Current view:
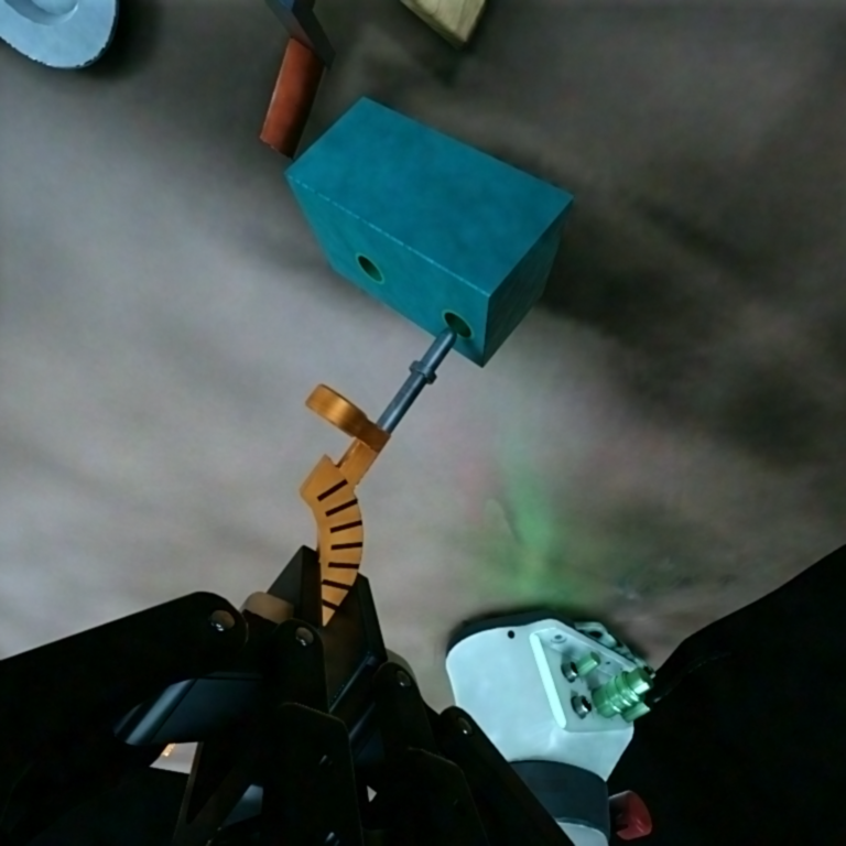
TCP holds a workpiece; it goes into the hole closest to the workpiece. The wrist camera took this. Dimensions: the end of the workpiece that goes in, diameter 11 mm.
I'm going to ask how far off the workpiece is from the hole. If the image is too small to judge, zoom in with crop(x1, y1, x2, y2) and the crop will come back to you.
crop(360, 280, 490, 410)
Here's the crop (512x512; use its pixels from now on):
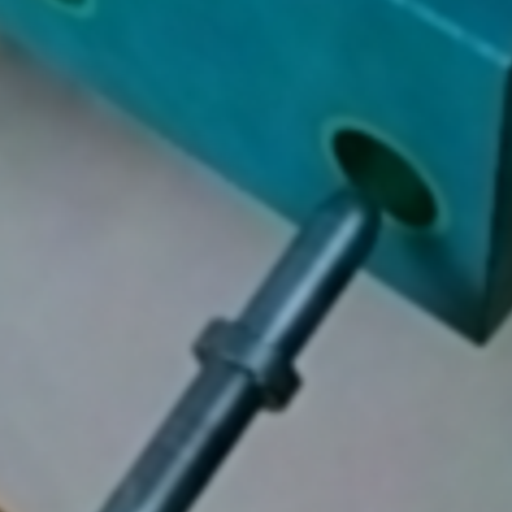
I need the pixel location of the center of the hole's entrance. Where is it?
(383, 178)
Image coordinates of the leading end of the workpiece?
(362, 203)
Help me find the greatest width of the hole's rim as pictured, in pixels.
133 px
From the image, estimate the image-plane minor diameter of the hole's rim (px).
55 px
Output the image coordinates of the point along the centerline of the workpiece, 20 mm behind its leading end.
(248, 364)
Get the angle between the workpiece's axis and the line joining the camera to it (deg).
67.5°
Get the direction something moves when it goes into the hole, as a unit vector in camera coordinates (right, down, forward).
[0.63, -0.76, 0.15]
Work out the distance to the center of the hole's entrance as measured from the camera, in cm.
14.5 cm
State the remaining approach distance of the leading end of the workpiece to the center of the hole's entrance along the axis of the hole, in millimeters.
3.4 mm
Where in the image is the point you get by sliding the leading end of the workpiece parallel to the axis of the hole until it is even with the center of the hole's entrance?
(383, 178)
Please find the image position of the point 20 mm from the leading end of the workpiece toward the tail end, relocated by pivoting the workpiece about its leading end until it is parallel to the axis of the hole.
(234, 353)
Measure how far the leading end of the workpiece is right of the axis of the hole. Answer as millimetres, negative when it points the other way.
-0.1
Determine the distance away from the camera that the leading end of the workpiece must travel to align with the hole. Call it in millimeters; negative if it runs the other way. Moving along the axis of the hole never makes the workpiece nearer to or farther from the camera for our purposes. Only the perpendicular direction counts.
-0.1
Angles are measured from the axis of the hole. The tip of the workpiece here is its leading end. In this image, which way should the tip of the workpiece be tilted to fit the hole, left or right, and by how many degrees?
Right, 4.8 degrees
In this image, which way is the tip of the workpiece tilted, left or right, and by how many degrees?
Left, 4.8 degrees
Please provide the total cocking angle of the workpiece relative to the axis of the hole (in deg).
4.8°
